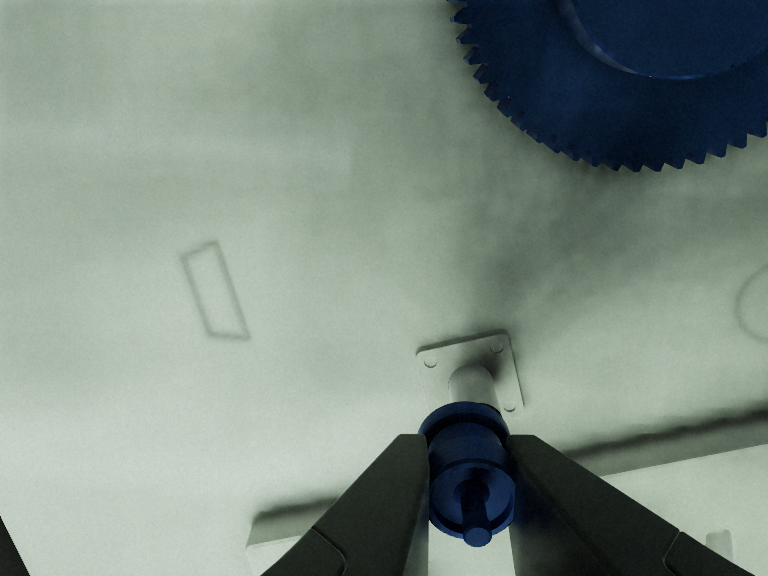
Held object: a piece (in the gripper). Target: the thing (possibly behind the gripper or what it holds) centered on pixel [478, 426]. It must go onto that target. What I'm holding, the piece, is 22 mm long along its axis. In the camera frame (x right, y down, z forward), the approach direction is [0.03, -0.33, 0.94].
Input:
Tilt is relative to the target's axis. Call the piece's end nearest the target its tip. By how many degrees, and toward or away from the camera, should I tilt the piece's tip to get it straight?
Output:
2 degrees, away from the camera.

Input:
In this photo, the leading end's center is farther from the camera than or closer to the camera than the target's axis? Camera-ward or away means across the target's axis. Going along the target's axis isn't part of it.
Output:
closer

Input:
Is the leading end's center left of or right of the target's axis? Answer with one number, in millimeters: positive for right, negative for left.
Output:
-2.9

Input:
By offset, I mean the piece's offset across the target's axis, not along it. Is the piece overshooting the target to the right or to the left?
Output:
left
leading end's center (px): (463, 440)
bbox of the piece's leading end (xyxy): [416, 399, 510, 479]
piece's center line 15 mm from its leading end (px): (471, 500)
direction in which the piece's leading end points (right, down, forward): [0.02, -0.35, 0.94]
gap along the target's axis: 6.5 mm
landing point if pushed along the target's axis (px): (460, 419)
